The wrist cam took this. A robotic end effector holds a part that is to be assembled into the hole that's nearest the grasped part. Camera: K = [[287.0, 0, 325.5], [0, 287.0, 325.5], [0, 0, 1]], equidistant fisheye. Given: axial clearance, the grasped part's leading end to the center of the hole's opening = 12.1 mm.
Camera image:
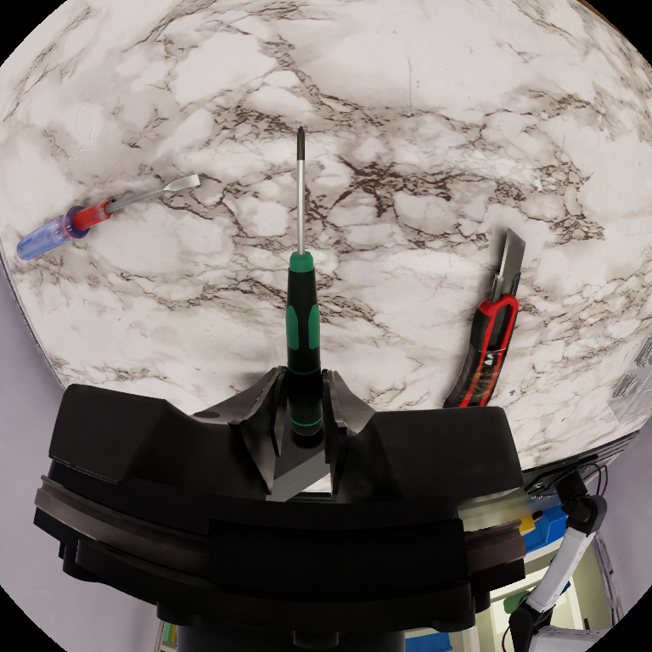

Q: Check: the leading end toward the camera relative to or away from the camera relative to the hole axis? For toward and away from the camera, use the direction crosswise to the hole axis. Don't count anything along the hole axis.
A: Toward

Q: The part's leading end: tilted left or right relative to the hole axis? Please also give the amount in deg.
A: Left, 1°

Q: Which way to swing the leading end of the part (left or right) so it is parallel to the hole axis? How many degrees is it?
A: Right, 1°

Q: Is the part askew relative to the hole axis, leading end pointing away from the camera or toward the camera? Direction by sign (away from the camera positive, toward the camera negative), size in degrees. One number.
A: -3
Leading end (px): (306, 425)
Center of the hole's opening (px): (307, 434)
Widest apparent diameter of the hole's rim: 32 px
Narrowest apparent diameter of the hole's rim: 26 px
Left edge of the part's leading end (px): (292, 426)
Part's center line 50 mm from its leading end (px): (303, 360)
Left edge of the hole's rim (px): (291, 435)
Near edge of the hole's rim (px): (308, 448)
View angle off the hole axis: 34°
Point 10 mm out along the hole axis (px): (307, 425)
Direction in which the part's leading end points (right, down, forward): [-0.02, 0.85, 0.52]
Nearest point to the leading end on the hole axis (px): (306, 423)
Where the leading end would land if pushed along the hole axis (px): (307, 436)
